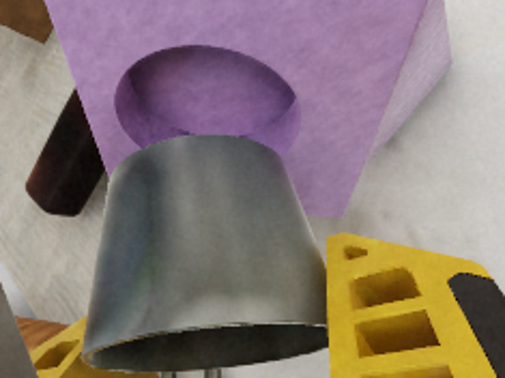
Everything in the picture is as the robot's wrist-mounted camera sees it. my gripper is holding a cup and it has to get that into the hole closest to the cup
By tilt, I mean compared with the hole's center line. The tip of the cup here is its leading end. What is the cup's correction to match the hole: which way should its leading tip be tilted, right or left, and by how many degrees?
Right, 14 degrees
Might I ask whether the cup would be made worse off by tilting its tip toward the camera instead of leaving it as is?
Yes
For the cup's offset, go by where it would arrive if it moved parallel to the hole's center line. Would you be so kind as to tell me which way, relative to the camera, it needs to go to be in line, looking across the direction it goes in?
Toward the camera
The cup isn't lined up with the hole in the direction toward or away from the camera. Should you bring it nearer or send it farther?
Nearer
